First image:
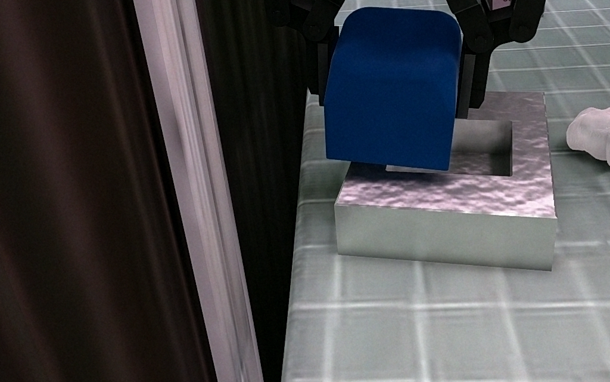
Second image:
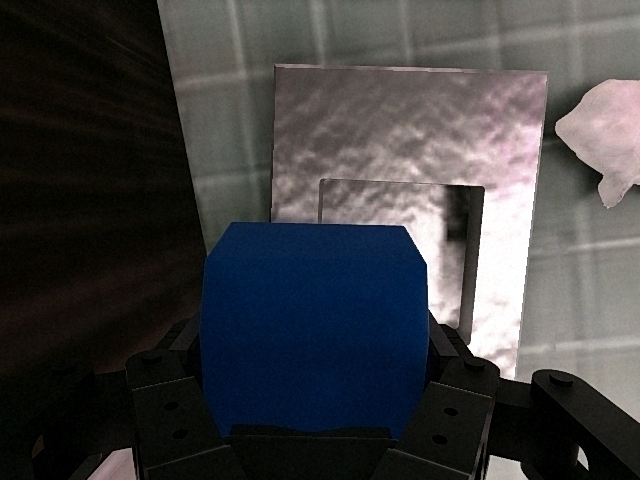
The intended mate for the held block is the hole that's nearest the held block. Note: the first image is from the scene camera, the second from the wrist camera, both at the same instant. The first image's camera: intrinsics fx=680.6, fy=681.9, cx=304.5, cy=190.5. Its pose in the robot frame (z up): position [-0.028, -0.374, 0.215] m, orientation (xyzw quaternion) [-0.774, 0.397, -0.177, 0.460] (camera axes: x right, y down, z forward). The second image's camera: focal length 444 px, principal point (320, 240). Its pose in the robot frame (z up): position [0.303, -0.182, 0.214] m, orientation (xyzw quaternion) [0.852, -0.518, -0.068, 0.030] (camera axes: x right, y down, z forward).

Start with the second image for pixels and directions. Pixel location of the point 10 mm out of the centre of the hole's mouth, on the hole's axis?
(397, 267)
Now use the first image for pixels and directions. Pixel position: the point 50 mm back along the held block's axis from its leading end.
(396, 47)
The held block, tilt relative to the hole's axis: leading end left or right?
left
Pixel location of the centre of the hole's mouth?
(451, 144)
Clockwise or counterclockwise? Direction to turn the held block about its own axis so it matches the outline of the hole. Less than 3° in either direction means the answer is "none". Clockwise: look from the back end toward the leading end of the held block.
none
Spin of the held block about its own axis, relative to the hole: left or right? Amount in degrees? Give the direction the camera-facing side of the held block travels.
right, 1°
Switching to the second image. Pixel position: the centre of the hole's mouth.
(395, 262)
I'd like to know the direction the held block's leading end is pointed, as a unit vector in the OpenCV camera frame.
[0.01, -0.32, 0.95]
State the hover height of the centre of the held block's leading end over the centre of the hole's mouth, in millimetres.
17.4 mm
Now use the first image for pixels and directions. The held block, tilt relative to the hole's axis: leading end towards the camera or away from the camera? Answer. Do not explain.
away
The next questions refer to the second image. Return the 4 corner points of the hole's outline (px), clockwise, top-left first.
(319, 178), (485, 186), (470, 346), (312, 334)
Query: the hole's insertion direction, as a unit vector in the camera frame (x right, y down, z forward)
[0.09, -0.12, 0.99]
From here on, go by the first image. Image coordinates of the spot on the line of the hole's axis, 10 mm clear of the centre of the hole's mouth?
(452, 128)
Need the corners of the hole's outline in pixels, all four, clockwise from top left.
(401, 118), (512, 120), (512, 176), (385, 171)
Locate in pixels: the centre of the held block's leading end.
(393, 126)
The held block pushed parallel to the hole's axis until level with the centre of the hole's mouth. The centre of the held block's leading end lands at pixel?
(394, 154)
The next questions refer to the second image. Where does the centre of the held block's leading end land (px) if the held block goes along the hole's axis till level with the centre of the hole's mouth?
(320, 292)
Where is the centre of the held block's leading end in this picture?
(316, 303)
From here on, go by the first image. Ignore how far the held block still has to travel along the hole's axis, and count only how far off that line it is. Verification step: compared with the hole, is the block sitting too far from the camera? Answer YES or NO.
NO
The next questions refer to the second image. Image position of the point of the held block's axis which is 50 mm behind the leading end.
(313, 386)
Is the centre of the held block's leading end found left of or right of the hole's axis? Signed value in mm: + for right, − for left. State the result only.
-31.2
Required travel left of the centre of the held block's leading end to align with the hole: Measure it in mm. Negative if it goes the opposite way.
-31.2
